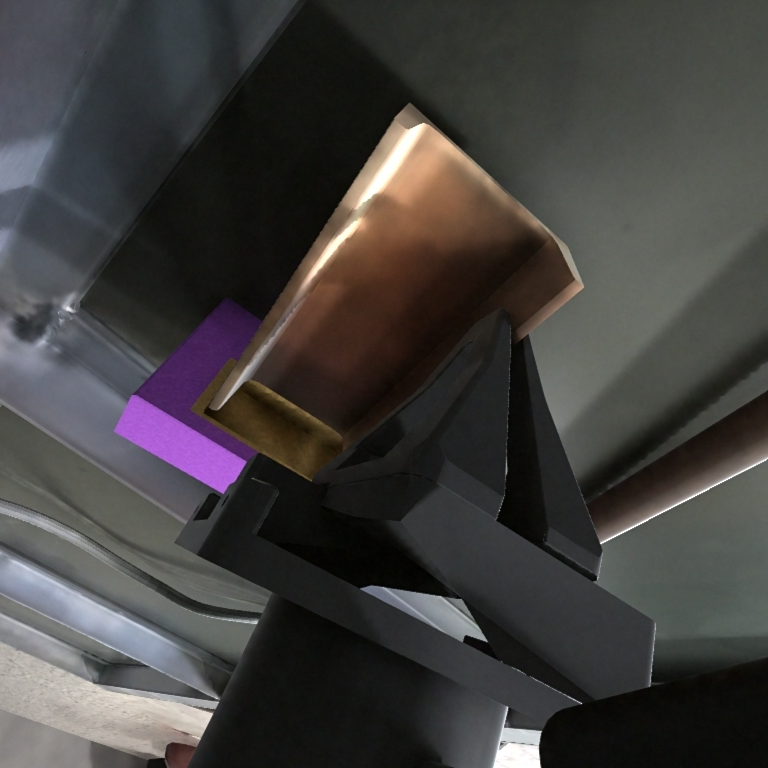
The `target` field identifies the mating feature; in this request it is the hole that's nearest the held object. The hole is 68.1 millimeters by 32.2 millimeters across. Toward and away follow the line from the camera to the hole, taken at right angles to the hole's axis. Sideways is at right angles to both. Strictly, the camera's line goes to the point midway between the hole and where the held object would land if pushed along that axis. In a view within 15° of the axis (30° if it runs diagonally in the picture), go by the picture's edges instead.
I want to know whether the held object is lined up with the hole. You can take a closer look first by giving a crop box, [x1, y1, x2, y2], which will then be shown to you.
[90, 80, 550, 540]
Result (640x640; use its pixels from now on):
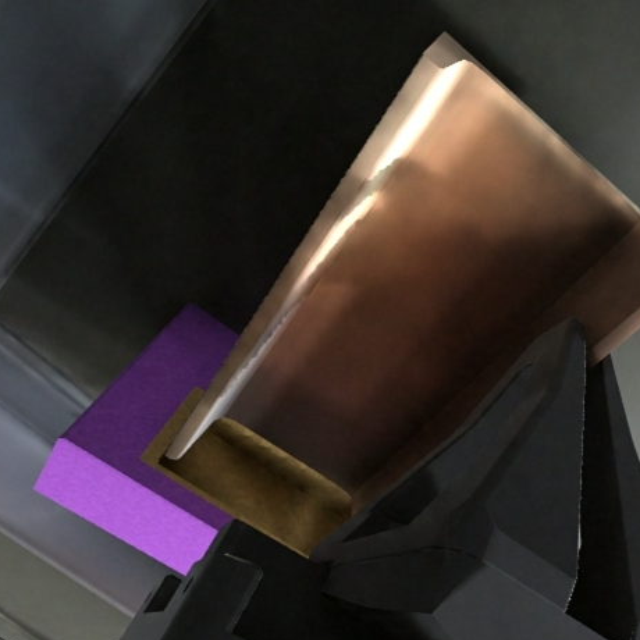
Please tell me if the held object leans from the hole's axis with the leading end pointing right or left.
right
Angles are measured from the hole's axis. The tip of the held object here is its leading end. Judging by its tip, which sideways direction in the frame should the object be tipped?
Left
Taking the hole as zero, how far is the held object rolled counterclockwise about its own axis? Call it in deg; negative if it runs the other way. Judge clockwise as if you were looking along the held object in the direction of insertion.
+1
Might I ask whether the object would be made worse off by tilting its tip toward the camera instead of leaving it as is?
Yes
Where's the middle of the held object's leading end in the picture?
[279, 477]
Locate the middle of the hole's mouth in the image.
[272, 486]
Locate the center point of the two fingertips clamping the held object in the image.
[572, 338]
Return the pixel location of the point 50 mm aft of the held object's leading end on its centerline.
[362, 384]
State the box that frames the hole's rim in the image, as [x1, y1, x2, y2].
[156, 397, 366, 577]
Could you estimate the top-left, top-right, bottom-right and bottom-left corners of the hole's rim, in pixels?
[204, 397], [366, 505], [341, 577], [156, 462]
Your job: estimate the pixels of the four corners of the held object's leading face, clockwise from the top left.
[208, 392], [373, 496], [353, 566], [163, 454]
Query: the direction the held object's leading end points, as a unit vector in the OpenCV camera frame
[-0.58, 0.57, 0.58]
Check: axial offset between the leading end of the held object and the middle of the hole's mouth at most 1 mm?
no
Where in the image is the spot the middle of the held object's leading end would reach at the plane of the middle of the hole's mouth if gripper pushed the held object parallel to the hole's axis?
[271, 486]
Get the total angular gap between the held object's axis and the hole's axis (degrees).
3 deg
